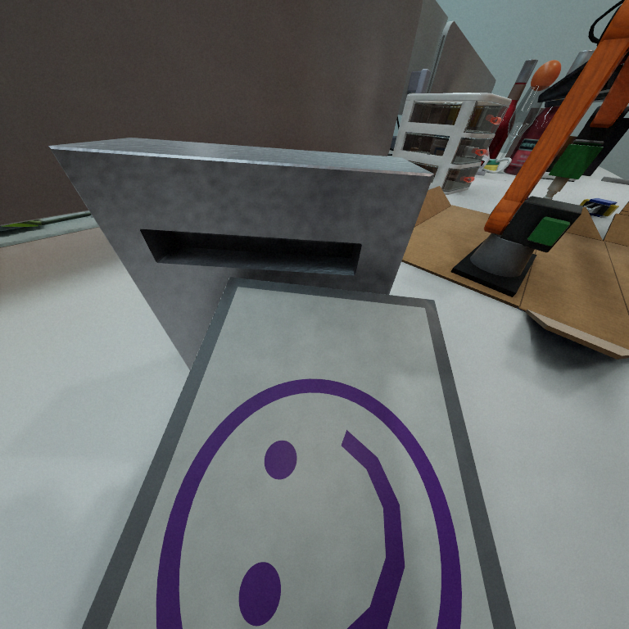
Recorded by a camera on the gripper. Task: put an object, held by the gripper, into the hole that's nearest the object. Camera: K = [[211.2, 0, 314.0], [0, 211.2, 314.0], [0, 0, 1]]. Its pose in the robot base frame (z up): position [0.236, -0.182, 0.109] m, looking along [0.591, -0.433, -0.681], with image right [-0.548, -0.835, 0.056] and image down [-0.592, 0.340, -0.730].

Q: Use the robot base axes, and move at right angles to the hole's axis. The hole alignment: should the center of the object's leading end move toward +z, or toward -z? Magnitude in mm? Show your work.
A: Move to the right ≈ -24.7 mm, along [-0.56, -0.81, -0.18]
Move further from the camera ≈ -4.7 mm, along [0.10, 0.14, -0.98]
z: -24.7 × -0.18 + -4.7 × -0.98 = 9.1 mm
So: +z, 9.1 mm
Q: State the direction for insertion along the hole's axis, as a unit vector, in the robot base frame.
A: [0.82, -0.57, 0.00]
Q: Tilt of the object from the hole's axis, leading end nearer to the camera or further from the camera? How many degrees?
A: nearer, 15°
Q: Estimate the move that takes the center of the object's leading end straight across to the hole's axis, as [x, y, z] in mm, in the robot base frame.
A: [13.5, 19.2, 8.9]
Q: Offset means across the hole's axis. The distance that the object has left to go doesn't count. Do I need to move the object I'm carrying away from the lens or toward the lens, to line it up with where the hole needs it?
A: I need to move it toward the lens.
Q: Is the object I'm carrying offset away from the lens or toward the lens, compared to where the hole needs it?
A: It's offset away from the lens.
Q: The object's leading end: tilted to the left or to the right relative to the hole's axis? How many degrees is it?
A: right, 1°
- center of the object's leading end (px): (330, 296)
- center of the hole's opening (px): (254, 253)
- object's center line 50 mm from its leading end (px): (312, 516)
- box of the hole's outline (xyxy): [139, 228, 362, 275]
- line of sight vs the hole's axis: 32°
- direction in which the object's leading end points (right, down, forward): [0.10, -0.84, 0.53]
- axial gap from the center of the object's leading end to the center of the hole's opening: 6.6 mm
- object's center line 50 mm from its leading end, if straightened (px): (339, 527)
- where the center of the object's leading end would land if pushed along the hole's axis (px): (329, 283)
